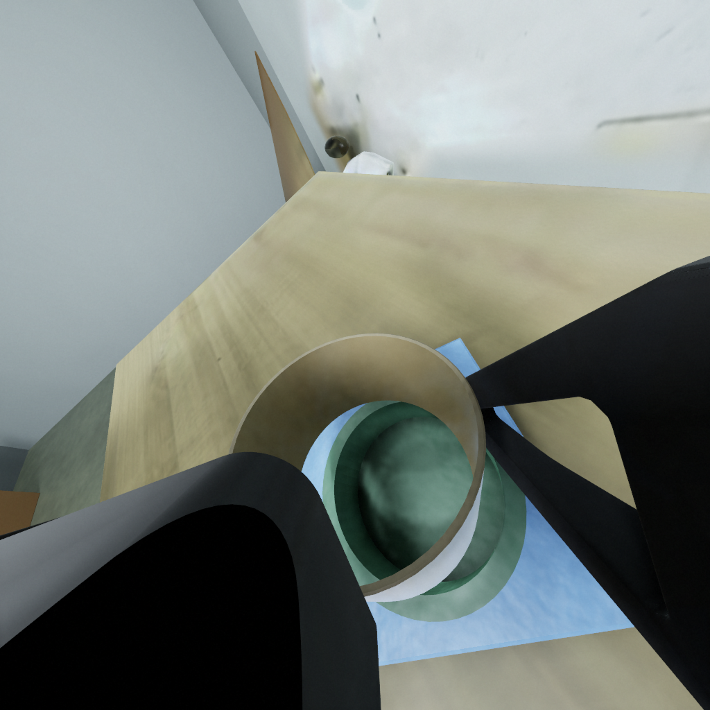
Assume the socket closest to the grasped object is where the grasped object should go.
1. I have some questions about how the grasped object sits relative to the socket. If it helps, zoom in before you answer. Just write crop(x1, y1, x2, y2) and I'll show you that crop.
crop(170, 330, 550, 710)
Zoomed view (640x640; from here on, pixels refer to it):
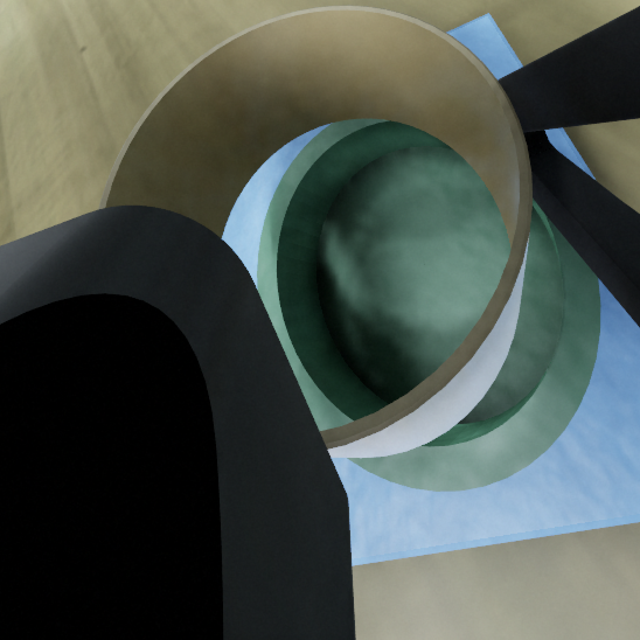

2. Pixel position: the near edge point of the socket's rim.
[562, 315]

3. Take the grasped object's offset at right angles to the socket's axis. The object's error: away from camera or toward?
Away from the camera.

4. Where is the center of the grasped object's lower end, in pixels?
[351, 244]

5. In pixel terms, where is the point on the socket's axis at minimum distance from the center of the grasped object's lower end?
[378, 245]

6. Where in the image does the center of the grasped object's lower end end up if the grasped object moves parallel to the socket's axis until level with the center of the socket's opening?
[374, 253]

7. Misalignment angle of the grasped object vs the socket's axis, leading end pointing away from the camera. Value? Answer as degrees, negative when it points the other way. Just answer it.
4

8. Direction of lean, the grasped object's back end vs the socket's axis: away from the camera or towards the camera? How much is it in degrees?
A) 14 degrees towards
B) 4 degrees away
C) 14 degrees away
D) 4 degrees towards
D

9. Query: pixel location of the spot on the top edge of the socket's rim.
[431, 121]

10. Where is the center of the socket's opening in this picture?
[399, 254]

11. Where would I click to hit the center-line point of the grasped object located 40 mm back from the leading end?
[303, 174]

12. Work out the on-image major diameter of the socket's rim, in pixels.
331 px

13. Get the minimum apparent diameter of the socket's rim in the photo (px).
282 px

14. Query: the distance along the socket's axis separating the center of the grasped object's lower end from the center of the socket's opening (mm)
17.9 mm

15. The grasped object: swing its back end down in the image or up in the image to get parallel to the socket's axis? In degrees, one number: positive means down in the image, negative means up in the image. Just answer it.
13
